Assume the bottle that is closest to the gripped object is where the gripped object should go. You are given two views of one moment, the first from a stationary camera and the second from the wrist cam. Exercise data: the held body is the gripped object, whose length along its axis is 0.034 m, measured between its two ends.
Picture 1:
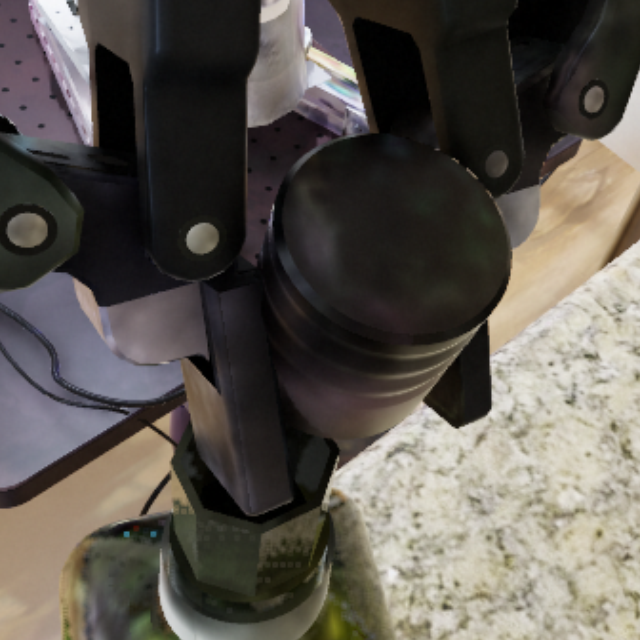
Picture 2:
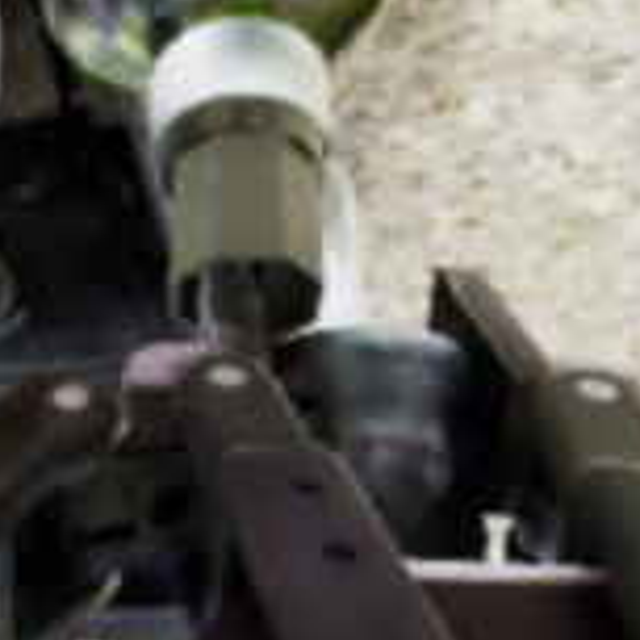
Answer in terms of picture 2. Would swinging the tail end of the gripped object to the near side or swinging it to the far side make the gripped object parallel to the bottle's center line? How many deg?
Near side, 12°
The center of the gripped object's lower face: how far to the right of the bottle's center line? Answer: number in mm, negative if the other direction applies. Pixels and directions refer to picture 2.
16
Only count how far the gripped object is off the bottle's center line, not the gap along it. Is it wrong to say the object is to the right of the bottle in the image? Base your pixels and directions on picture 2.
No
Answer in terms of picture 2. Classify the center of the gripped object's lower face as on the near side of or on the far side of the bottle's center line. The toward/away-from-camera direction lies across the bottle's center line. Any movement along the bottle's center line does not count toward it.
Near side
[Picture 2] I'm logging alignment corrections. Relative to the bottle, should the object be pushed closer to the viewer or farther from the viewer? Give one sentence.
It should be pushed farther from the viewer.
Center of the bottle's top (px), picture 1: (257, 456)
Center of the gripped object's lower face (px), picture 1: (339, 344)
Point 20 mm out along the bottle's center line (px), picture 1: (262, 387)
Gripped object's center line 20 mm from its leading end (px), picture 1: (370, 283)
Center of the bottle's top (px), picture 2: (244, 301)
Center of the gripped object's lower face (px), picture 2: (355, 367)
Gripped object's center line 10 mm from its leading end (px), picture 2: (359, 433)
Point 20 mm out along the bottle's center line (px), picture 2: (247, 411)
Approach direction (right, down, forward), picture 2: [0.07, -0.80, 0.60]
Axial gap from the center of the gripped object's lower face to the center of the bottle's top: 15 mm
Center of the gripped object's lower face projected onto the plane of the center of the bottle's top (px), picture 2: (347, 285)
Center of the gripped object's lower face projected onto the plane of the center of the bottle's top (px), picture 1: (329, 394)
